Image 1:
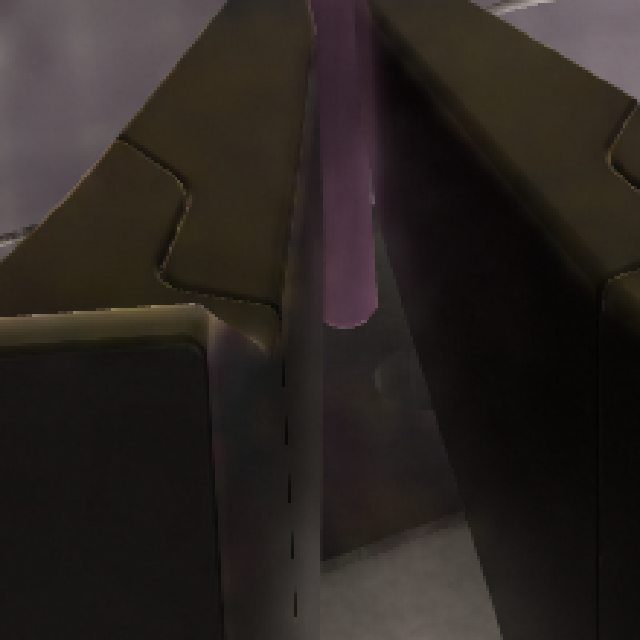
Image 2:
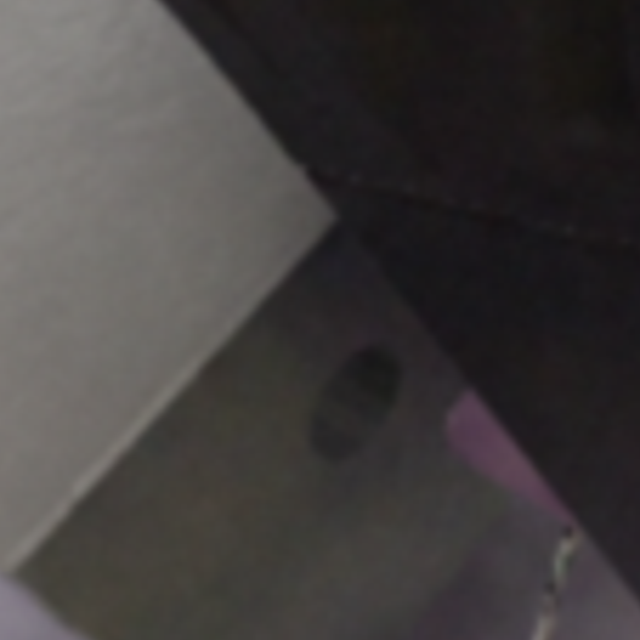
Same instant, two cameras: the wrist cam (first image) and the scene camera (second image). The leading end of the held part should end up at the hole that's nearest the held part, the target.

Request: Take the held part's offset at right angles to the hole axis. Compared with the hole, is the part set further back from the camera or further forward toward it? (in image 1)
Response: Further back
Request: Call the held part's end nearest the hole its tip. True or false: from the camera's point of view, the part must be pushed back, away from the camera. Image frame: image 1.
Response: False
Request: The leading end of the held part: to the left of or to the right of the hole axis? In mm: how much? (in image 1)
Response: Left, 6 mm
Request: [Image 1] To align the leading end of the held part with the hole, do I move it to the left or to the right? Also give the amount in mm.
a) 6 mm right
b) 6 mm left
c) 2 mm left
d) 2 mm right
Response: a
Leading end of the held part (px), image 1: (345, 314)
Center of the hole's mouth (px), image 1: (425, 378)
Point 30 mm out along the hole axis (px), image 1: (403, 8)
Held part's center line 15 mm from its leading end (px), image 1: (334, 134)
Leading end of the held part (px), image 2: (465, 414)
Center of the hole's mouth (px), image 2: (356, 403)
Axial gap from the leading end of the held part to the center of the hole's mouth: 4 mm
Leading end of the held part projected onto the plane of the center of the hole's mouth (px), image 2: (418, 387)
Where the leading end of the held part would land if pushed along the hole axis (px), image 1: (348, 364)
